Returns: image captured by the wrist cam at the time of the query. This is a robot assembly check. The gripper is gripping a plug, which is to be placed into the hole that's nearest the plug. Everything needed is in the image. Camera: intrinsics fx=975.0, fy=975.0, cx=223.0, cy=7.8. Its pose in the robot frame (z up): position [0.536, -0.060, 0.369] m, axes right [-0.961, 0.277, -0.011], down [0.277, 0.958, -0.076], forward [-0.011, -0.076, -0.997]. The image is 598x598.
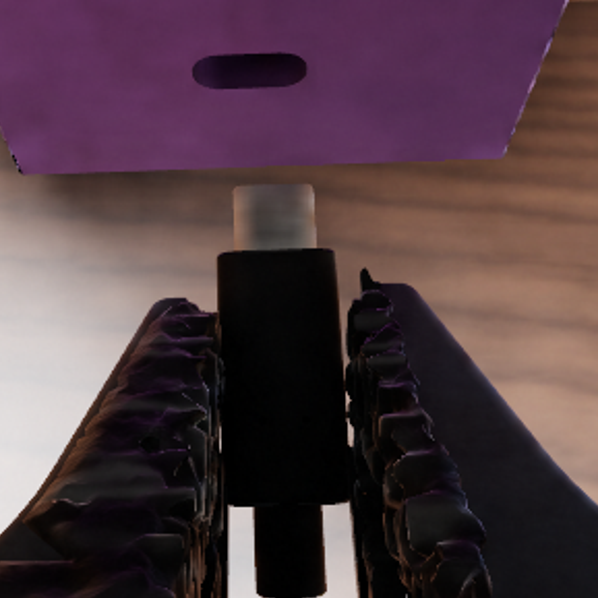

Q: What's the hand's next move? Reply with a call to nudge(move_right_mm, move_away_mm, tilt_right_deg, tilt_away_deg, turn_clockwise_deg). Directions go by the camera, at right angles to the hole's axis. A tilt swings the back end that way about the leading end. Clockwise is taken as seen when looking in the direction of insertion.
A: nudge(-2.0, 1.9, 0, -15, 0)

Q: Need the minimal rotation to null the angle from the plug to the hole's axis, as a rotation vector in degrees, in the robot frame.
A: [14, -4, 0]

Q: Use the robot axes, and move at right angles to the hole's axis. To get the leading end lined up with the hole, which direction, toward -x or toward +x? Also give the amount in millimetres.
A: +x, 2.1 mm
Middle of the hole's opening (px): [249, 71]
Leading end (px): [272, 186]
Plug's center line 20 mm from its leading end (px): [282, 395]
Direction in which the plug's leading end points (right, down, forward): [-0.03, -0.93, 0.36]
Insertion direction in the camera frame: [-0.02, -0.81, 0.58]
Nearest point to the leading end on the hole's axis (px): [254, 195]
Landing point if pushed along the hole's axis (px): [266, 61]
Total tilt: 15 degrees
